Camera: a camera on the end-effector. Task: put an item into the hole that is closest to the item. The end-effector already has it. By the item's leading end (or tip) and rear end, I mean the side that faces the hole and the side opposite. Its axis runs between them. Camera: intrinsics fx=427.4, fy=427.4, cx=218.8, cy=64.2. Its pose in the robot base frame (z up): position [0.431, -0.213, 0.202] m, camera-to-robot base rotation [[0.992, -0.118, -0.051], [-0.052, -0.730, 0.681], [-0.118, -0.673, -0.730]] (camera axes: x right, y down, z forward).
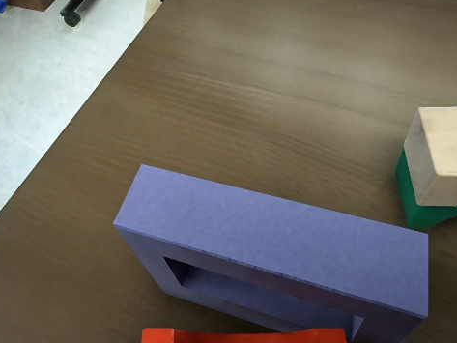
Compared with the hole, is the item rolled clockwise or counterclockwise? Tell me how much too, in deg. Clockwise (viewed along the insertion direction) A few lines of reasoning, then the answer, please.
Across its leading end, its midline runs from (150,331) to (335,332)
Matched to the hole, that would run from (152,332) to (336,331)
So it's rolled about 6° clockwise
So: 6 degrees clockwise

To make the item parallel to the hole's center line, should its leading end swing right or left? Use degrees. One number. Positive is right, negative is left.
17

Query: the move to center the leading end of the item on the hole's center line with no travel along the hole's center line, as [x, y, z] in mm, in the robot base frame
[2.5, -0.9, -2.4]

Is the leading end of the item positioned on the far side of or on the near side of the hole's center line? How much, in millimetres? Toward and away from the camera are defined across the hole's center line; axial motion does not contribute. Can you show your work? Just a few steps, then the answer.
Leading end at (242,332), hole at (259,299)
Gap along the axis ≈ 11.2 mm
Pushed straight in, it lands at (251,295)
Its miss has a component of 1.5 px to the near side
Scale that way ≈ 0.72 px/mm
Offset = 1.5 / 0.72 = 2.1 mm
So: 2.1 mm to the near side

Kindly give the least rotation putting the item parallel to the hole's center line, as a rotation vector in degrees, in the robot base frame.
[-5, 2, -17]

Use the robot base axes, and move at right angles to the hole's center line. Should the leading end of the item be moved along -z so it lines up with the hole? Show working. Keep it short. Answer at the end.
Move right ≈ 2.9 mm, along [0.93, -0.35, -0.12]
Move to the far side ≈ 2.1 mm, along [-0.11, 0.04, -0.99]
z: 2.9 × -0.12 + 2.1 × -0.99 = -2.4 mm
So: yes

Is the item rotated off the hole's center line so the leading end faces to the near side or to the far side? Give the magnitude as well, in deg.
4 degrees to the near side

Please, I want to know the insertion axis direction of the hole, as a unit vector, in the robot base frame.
[0.36, 0.93, 0.00]

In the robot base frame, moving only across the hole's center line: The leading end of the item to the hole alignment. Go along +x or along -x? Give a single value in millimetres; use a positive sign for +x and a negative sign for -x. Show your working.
Move right ≈ 2.9 mm, along [0.93, -0.35, -0.12]
Move to the far side ≈ 2.1 mm, along [-0.11, 0.04, -0.99]
x: 2.9 × 0.93 + 2.1 × -0.11 = 2.5 mm
So: 2.5
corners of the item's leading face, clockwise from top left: (142,326), (344,327), (327,336), (156,335)
